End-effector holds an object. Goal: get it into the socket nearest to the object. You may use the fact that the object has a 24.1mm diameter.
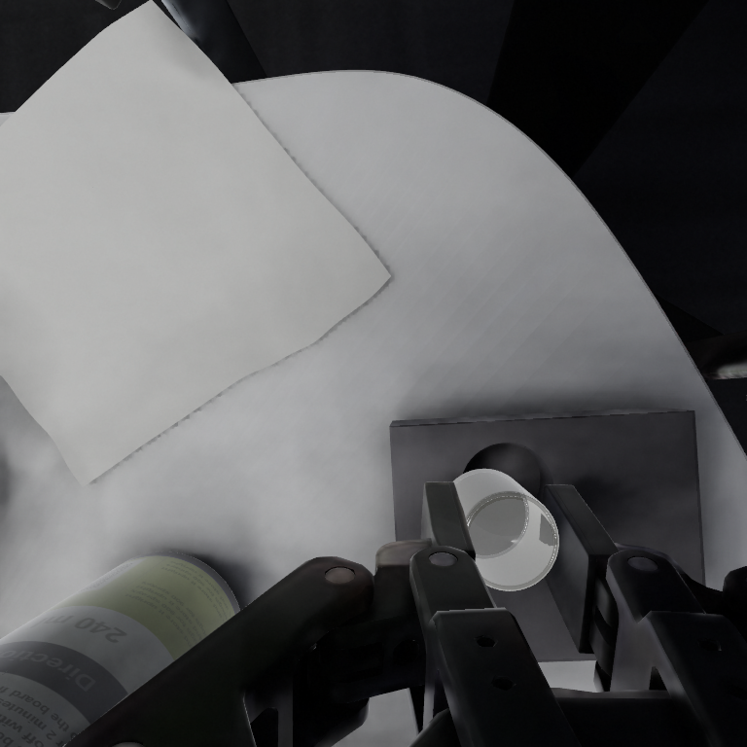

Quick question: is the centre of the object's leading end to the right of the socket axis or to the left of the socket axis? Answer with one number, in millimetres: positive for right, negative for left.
-6
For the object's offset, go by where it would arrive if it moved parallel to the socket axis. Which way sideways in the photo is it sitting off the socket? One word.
left
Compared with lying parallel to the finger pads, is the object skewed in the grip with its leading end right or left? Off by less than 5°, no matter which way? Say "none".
none
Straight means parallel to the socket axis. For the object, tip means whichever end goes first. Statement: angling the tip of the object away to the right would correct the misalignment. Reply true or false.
true
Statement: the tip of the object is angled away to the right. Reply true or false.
false
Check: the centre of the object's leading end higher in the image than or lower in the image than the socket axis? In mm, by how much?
Lower, 6 mm
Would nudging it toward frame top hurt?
No
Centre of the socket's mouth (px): (506, 489)
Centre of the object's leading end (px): (484, 513)
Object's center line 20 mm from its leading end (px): (498, 528)
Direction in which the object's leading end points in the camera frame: [0.00, 0.02, 1.00]
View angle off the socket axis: 11°
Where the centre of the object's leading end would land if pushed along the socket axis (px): (483, 512)
